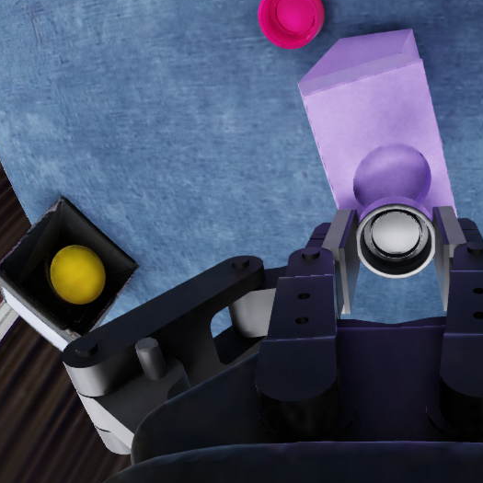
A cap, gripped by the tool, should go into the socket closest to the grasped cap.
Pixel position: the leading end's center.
[395, 231]

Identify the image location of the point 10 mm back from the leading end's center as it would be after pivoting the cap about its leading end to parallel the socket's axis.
[403, 244]

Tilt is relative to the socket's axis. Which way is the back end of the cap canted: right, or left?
It's canted left.

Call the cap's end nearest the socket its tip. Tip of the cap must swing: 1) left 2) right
1

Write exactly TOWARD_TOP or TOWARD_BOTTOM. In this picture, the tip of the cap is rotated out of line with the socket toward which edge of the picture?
TOWARD_BOTTOM

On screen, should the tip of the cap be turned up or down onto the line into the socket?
up

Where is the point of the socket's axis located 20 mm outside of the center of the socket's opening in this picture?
[409, 203]

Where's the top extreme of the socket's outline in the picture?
[392, 143]

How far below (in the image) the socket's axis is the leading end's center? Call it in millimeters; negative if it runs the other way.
+18

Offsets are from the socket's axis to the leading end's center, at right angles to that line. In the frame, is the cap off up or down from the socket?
down

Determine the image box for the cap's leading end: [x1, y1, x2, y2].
[357, 194, 434, 266]

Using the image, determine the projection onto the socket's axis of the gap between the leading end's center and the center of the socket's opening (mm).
5

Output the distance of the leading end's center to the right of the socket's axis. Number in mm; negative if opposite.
-1

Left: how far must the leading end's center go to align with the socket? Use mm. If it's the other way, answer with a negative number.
-1

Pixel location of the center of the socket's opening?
[393, 182]

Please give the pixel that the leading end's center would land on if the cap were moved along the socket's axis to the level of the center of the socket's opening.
[392, 226]
